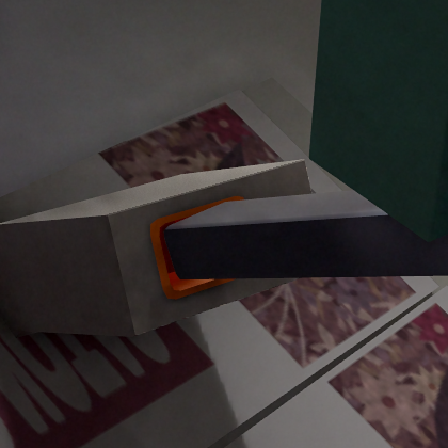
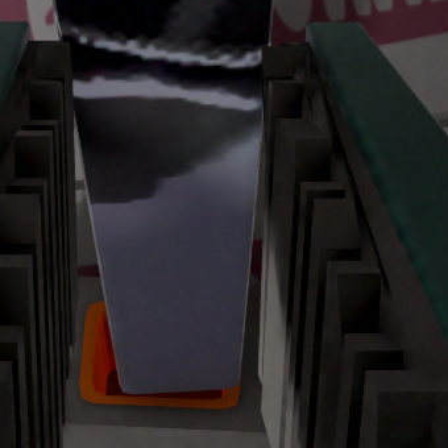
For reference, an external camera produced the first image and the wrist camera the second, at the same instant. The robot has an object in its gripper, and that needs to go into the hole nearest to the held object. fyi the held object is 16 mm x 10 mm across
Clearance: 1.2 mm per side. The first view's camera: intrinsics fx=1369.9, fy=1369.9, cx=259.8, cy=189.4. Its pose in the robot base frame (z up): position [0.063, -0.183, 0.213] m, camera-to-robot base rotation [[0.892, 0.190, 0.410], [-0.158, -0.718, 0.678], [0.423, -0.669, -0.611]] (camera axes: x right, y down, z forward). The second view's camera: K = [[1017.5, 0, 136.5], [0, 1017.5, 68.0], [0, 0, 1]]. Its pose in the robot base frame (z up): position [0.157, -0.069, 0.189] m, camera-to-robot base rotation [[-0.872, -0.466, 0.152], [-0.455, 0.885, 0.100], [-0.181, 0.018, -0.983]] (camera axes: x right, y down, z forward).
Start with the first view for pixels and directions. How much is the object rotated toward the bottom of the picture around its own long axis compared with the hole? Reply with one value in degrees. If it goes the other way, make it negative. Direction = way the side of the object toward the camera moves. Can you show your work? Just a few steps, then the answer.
Across its leading end, its midline runs from (194, 213) to (211, 266)
Matched to the hole, that would run from (196, 212) to (208, 267)
So it's rolled about 5° toward the bottom of the picture
Answer: 5
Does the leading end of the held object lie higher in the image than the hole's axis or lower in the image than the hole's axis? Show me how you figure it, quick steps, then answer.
Leading end at (202, 240), hole at (206, 246)
Gap along the axis ≈ 3.1 mm
Pushed straight in, it lands at (193, 240)
Its miss has a component of 6.6 px toward the top of the picture
Scale that way ≈ 5.57 px/mm
Offset = 6.6 / 5.57 = 1.2 mm
Answer: higher
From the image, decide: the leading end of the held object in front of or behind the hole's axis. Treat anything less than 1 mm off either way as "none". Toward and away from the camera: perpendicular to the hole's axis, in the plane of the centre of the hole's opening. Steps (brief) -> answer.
The first view: leading end at (202, 240), hole at (206, 246)
The second view: leading end at (178, 357), hole at (160, 353)
Let g be the gap along the axis, d the offset away from the first view's camera, and s the offset downward in the first view
s ≈ -1.2 mm
In the first view it looks -0.6 mm out along the axis: 0.56 g + 0.83 d = -0.6
In the second view it looks 2.3 mm across the axis (right is positive): -0.96 d + 0.29 s = 2.3
Solving: g = 3.0 mm, d = -2.8 mm
Answer: in front
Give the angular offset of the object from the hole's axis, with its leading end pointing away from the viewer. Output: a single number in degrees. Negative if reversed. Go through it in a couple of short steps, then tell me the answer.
Leading end at (202, 240)
30 mm back along its center line: (309, 234)
If it were straight, that would be at (307, 234)
The difference has a component of 1.7 px away from the viewer
At about 4.9 px/mm, that's 1.7 / 4.9 = 0.3 mm
Its back end leans asin(0.3 / 30) = 1° that way, so its leading end points toward the viewer
Answer: -1
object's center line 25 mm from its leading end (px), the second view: (174, 276)
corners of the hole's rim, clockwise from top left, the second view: (98, 308), (227, 313), (227, 400), (91, 394)
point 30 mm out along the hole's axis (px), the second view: (156, 254)
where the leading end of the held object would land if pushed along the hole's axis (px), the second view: (178, 366)
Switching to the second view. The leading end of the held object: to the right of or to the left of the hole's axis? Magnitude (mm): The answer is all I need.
right, 2.3 mm
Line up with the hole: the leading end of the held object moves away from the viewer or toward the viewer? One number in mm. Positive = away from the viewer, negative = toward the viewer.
1.9
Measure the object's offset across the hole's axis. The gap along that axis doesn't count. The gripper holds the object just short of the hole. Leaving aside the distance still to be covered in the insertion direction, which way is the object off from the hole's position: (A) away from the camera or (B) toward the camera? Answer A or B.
B
